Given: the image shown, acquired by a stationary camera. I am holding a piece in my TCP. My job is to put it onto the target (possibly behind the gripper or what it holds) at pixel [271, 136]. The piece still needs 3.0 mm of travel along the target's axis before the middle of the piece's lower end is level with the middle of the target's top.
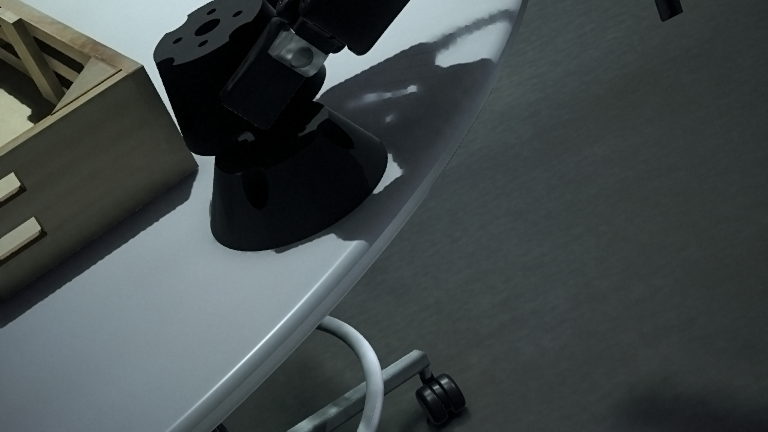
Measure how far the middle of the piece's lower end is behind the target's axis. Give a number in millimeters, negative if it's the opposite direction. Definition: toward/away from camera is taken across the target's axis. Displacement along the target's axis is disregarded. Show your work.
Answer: Bottom at (255, 104), target at (271, 136)
Gap along the axis ≈ 3.0 mm
Pushed straight on, it lands at (258, 111)
Its miss has a component of 28.5 px away from the viewer
Scale that way ≈ 1.1 px/mm
Offset = 28.5 / 1.1 = 25.9 mm
Answer: 25.9
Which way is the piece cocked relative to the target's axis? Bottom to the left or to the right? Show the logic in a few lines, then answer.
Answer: Bottom at (255, 104)
30 mm back along its center line: (217, 43)
If it were straight, that would be at (222, 40)
The difference has a component of 5.7 px to the left
At about 2.63 px/mm, that's 5.7 / 2.63 = 2.2 mm
Its tail end leans asin(2.2 / 30) = 4° that way, so its bottom points to the right
Answer: Right
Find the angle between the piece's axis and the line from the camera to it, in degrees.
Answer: 66 degrees
